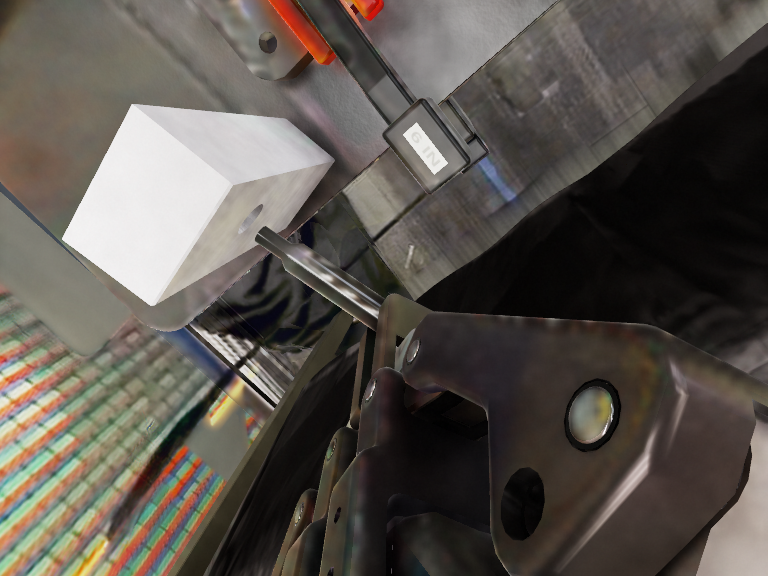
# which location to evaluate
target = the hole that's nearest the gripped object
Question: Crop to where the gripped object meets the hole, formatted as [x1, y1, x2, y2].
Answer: [190, 180, 350, 340]
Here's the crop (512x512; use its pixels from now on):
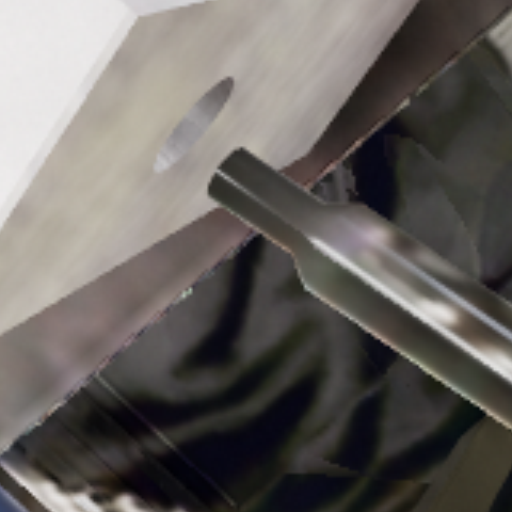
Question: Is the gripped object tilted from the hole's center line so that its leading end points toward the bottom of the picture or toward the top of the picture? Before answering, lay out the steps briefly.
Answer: Leading end at (227, 172)
30 mm back along its center line: (477, 343)
If it were straight, that would be at (466, 362)
The difference has a component of 21.8 px toward the top of the picture
At about 10.12 px/mm, that's 21.8 / 10.12 = 2.2 mm
Its rear end leans asin(2.2 / 30) = 4° that way, so its leading end points toward the bottom of the picture
Answer: Down
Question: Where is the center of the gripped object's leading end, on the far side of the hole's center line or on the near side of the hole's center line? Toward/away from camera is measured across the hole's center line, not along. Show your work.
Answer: Leading end at (227, 172), hole at (195, 124)
Gap along the axis ≈ 4.5 mm
Pushed straight in, it lands at (189, 143)
Its miss has a component of 8.2 px to the far side
Scale that way ≈ 2.18 px/mm
Offset = 8.2 / 2.18 = 3.8 mm
Answer: Far side
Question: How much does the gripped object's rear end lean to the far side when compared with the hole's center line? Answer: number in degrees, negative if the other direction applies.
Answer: -10
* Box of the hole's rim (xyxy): [154, 76, 234, 171]
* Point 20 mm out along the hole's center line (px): (360, 256)
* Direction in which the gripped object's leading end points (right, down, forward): [-0.83, -0.56, 0.06]
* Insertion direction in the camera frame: [-0.77, -0.62, -0.11]
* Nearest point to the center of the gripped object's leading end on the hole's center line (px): (233, 154)
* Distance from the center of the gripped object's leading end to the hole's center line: 4.2 mm
